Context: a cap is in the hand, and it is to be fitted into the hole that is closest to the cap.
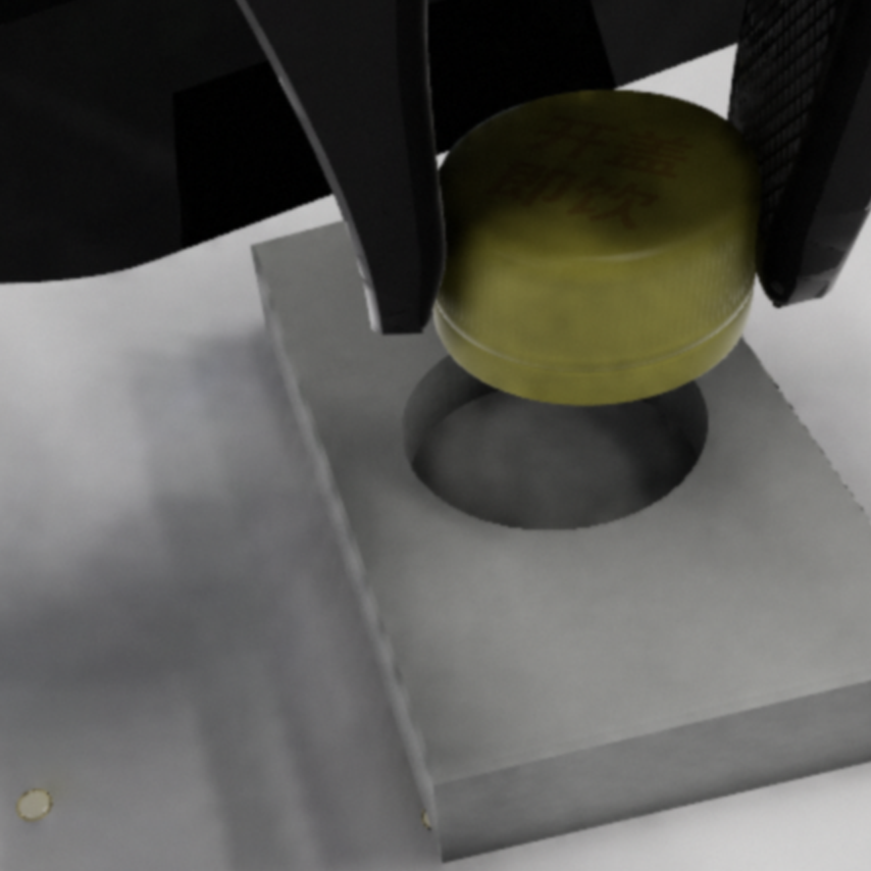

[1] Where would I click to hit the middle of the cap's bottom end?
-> [587, 304]
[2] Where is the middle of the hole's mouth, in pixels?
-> [550, 420]
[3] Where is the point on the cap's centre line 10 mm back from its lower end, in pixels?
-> [590, 224]
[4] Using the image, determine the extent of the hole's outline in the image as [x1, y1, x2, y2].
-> [401, 323, 707, 530]
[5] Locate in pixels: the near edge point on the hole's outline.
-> [549, 530]
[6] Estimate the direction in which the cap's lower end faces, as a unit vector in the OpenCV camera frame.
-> [0.20, 0.67, 0.71]
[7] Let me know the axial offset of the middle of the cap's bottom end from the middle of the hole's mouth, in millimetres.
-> 21.1
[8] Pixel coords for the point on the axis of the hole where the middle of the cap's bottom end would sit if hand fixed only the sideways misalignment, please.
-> [548, 277]
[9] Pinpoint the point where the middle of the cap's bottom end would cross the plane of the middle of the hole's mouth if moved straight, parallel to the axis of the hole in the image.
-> [585, 447]
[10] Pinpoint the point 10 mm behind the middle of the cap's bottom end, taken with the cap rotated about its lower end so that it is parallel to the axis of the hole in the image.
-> [588, 225]
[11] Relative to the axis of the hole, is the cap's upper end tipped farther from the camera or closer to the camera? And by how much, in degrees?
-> 1° farther
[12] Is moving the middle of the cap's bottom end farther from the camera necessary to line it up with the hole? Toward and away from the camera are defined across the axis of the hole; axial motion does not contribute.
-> yes
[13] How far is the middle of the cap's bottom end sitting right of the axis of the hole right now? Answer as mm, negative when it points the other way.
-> 3.9
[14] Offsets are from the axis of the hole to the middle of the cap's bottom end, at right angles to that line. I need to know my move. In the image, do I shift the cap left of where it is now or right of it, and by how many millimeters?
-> Left of it, 3.9 mm
